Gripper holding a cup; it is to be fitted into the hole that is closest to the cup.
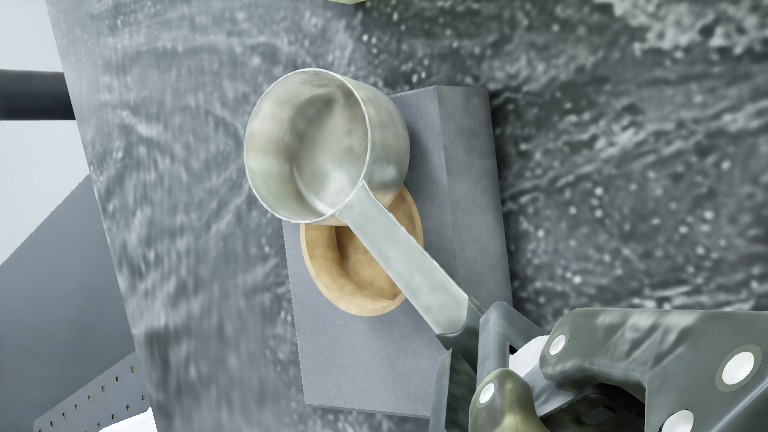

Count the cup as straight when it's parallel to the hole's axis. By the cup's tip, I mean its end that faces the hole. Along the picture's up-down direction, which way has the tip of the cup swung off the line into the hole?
Downward
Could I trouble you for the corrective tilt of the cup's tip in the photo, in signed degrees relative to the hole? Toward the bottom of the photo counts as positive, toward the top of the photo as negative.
-8°
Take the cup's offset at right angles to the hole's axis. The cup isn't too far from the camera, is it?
No, it isn't.
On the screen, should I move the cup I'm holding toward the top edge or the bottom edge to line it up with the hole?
bottom
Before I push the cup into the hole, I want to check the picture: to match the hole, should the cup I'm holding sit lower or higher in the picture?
lower
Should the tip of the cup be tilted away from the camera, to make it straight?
No
